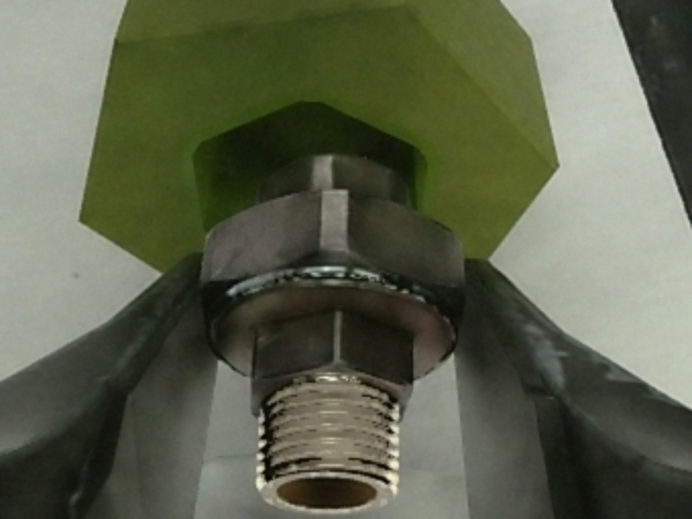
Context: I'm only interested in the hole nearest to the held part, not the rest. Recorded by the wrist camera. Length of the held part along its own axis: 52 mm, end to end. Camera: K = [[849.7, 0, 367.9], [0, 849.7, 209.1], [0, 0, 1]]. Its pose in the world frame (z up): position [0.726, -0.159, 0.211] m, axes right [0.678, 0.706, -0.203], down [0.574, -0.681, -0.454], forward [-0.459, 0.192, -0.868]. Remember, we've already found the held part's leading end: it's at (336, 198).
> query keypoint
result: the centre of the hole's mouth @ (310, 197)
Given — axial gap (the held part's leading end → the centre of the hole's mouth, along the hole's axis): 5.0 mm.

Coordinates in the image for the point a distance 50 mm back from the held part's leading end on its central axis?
(327, 483)
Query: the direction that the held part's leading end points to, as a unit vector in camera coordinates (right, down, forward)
[0.00, -0.80, 0.60]
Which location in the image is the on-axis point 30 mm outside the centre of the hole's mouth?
(302, 334)
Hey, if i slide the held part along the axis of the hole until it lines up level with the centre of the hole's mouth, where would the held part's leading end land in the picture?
(337, 177)
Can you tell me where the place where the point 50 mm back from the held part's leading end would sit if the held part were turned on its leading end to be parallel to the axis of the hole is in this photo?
(328, 467)
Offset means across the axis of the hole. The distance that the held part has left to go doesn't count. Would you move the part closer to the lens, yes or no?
No
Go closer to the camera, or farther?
Farther.
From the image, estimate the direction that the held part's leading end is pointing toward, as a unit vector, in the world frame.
[-0.73, 0.66, -0.15]
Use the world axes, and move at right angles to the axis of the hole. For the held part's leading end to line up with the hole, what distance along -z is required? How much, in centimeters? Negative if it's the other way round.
+0.37
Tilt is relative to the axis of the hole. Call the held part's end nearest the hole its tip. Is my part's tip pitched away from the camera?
No.
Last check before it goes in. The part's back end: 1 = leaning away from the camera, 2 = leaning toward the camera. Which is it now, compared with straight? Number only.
1
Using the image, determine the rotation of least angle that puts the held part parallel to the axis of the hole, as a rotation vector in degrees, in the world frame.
[-4, -4, 2]
